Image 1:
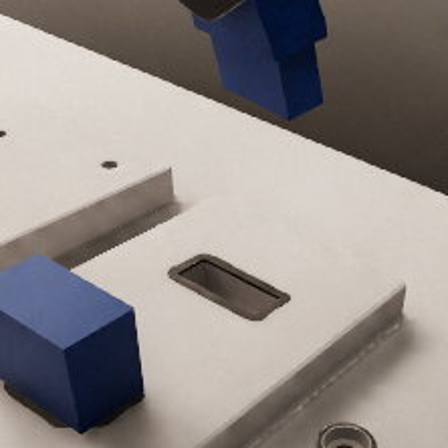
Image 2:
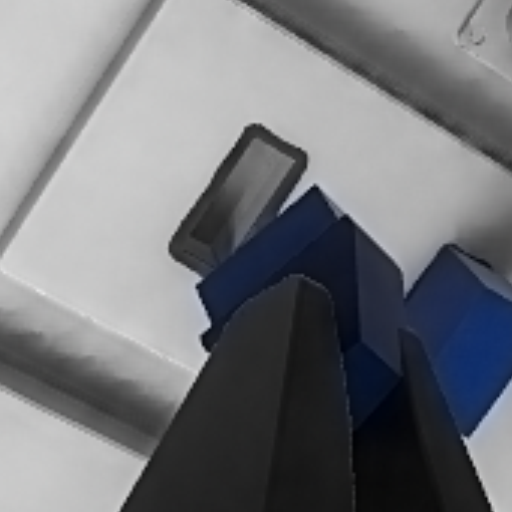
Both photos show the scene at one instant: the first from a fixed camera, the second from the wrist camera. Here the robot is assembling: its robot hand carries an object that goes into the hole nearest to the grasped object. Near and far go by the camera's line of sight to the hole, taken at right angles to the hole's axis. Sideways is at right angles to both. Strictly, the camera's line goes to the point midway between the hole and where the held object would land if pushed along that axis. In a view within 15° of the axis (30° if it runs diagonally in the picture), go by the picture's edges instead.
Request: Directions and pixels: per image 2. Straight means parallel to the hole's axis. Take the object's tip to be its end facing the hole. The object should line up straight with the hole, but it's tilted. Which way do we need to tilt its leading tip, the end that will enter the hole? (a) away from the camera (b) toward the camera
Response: a

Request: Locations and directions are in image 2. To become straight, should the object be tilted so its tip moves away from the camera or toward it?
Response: It should be tilted so its tip moves away from the camera.

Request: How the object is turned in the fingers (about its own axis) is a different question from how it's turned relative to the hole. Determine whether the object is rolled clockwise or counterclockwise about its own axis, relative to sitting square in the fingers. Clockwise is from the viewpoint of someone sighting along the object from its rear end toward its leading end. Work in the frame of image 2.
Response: Clockwise

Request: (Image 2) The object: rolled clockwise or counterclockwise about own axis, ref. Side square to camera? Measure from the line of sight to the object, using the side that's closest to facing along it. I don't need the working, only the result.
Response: Counterclockwise

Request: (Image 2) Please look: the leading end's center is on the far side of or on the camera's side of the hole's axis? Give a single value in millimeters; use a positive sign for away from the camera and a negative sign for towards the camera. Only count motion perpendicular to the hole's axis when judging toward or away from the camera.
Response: -8

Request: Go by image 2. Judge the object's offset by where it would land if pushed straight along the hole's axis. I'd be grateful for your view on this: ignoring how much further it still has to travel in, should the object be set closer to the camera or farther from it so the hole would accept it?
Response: farther

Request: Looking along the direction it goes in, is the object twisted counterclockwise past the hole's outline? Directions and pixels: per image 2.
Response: No.

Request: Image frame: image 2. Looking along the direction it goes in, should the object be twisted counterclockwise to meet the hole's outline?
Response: Yes.
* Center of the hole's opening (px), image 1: x=228, y=285
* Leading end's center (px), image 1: x=271, y=94
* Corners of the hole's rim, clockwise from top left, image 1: x=176, y=273, x=203, y=257, x=281, y=297, x=254, y=315
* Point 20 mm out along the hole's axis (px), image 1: x=226, y=187
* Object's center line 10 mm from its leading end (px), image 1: x=258, y=30
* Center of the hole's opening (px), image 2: x=238, y=205
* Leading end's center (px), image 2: x=271, y=251
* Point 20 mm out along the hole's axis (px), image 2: x=269, y=257
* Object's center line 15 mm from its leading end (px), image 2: x=313, y=327
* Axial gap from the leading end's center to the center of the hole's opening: 35 mm
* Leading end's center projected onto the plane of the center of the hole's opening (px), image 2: x=216, y=159
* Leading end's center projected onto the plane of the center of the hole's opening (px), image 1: x=267, y=279
